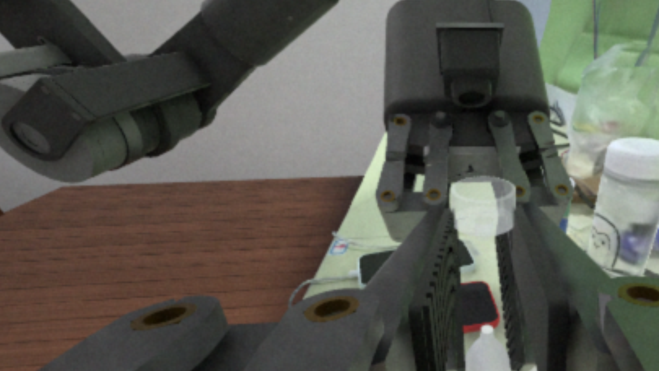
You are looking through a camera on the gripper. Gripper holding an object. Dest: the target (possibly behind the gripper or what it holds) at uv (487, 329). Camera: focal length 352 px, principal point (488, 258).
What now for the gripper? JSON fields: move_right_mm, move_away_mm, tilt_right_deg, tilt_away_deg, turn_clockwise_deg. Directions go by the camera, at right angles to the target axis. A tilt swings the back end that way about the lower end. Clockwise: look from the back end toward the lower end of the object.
{"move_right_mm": 1.4, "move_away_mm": -3.7, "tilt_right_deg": 0, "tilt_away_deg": 1, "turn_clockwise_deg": 0}
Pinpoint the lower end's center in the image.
(483, 236)
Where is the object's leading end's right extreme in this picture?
(492, 236)
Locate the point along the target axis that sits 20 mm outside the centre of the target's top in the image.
(487, 287)
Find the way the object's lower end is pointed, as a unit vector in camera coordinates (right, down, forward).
[0.00, 0.82, 0.57]
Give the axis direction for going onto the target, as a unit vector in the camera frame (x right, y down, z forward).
[-0.01, 0.83, 0.56]
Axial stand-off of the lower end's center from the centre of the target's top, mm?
38 mm
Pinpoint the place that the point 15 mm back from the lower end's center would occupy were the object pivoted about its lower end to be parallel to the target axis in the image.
(483, 193)
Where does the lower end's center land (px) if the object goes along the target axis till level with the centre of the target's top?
(483, 322)
